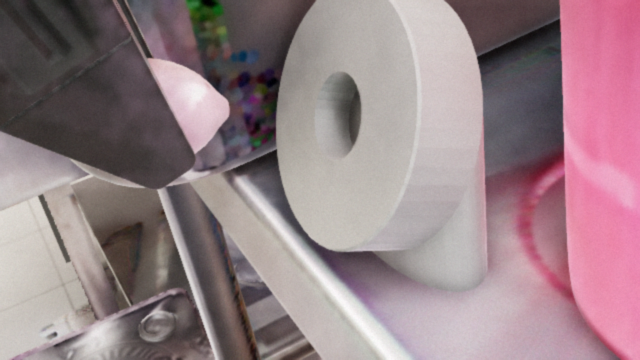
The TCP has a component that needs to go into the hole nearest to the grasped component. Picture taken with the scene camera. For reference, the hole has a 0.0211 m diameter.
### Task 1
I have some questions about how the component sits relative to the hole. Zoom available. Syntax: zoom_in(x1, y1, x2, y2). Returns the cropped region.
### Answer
zoom_in(140, 0, 410, 270)
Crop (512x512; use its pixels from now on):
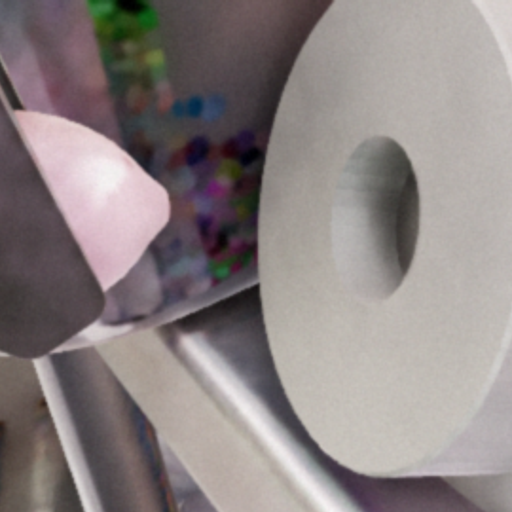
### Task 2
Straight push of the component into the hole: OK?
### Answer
No. Tilt the component's back end 7.4 degrees toward the top of the picture and 2.9 degrees nearer to the camera, pivoting on its leading end. Then push it straight in.
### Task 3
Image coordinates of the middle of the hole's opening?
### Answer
(373, 220)
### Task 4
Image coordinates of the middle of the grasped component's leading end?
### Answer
(167, 205)
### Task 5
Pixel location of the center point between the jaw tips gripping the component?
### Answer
(43, 277)
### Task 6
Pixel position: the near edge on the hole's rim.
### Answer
(419, 223)
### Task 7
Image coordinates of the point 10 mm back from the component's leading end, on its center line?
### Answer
(84, 211)
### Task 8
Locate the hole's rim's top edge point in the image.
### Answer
(379, 134)
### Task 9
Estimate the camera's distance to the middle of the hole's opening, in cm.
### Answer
19.5 cm
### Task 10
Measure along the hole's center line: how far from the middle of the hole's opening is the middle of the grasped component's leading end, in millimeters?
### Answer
28 mm
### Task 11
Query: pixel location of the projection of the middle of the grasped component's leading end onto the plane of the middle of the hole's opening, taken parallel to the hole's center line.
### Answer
(371, 220)
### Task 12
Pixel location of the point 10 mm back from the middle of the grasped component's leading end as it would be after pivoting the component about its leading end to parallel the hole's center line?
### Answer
(85, 199)
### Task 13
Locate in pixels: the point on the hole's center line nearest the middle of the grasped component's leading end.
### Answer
(168, 205)
